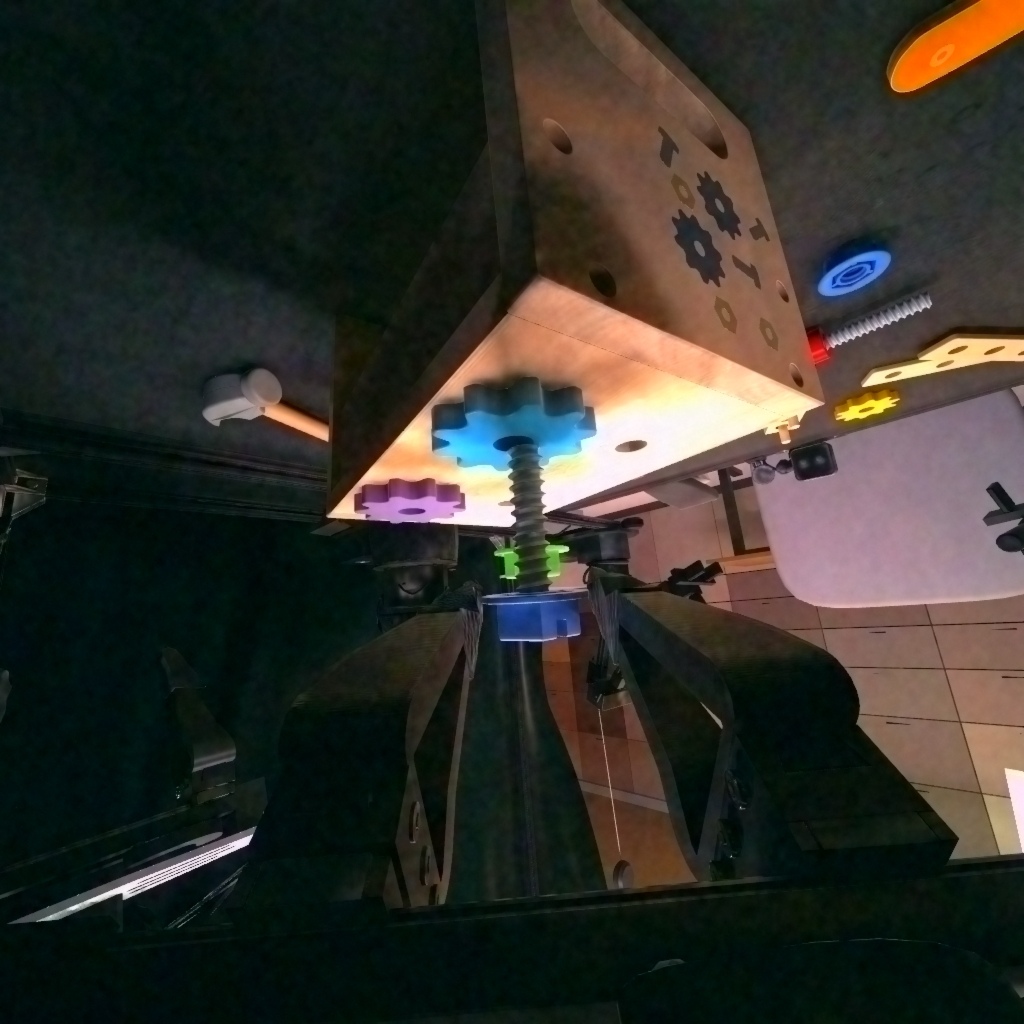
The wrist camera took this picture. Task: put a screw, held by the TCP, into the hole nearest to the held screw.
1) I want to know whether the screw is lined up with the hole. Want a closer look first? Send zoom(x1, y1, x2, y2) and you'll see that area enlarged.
zoom(430, 410, 640, 620)
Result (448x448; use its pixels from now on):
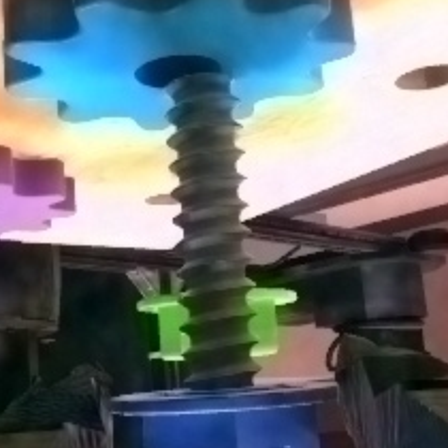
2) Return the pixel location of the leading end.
(197, 80)
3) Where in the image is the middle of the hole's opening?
(177, 72)
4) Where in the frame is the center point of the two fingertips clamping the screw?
(218, 366)
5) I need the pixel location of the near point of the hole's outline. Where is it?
(175, 55)
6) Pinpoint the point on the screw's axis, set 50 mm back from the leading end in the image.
(221, 412)
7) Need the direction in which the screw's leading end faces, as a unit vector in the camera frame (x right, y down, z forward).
[-0.07, -0.99, 0.15]
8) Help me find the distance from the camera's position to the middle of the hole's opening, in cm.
14.4 cm
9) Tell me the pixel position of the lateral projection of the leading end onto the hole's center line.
(178, 82)
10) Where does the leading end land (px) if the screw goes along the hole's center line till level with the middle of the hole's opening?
(196, 71)
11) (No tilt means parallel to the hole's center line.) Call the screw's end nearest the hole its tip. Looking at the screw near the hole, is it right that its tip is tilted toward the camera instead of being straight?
Yes
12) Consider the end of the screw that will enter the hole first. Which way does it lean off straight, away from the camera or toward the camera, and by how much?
Toward the camera, 5°
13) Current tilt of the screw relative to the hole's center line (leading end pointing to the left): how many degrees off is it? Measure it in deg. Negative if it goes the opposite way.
-1
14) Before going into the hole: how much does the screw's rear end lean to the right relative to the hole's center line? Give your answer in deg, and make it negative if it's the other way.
-1
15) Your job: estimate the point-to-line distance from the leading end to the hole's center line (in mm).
2.9 mm
